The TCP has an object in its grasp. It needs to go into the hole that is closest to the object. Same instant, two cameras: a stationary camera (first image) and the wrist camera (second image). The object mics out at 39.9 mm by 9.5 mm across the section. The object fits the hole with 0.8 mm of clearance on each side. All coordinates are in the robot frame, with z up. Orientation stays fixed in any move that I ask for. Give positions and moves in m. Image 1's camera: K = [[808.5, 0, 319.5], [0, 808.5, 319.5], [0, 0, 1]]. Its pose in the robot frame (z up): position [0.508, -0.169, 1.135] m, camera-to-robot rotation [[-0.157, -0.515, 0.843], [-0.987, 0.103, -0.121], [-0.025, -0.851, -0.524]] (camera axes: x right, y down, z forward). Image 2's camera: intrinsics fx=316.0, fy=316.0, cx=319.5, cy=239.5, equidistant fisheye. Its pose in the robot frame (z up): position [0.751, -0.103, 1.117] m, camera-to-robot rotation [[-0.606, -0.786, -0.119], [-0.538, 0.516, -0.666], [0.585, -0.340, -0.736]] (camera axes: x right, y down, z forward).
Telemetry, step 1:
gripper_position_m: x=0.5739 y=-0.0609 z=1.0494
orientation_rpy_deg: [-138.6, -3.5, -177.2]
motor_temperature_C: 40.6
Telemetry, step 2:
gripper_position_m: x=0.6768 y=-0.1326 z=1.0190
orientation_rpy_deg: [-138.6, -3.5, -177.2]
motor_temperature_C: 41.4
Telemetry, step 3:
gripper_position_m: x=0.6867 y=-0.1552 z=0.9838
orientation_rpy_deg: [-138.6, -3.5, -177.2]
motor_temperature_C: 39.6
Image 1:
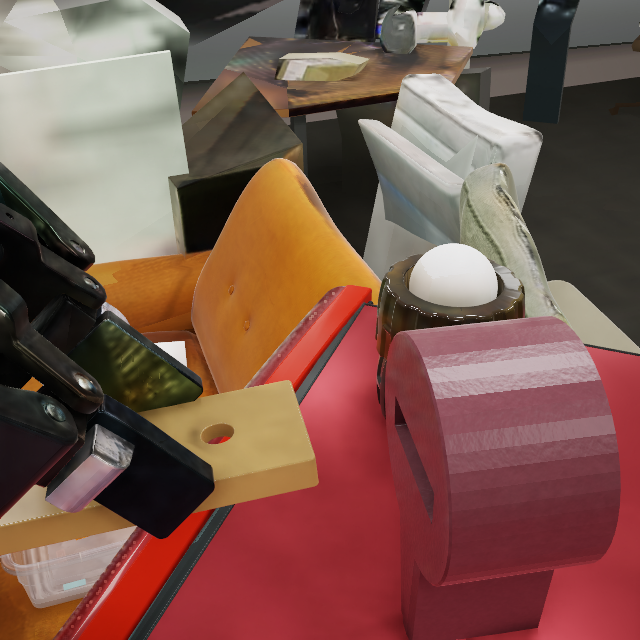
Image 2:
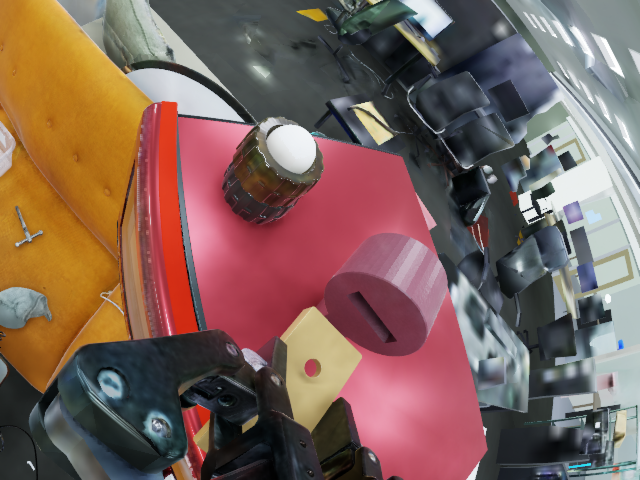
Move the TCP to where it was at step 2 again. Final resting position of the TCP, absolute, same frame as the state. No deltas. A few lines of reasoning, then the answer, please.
Now at x=0.6867 y=-0.1552 z=0.9838
Move by x=-0.0099 y=0.0226 z=0.0352
x: 0.6867 - 0.0099 = 0.6768
y: -0.1552 + 0.0226 = -0.1326
z: 0.9838 + 0.0352 = 1.0190
=> x=0.6768 y=-0.1326 z=1.0190

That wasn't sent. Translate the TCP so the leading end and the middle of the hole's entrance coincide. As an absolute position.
x=0.6711 y=-0.1832 z=0.9824
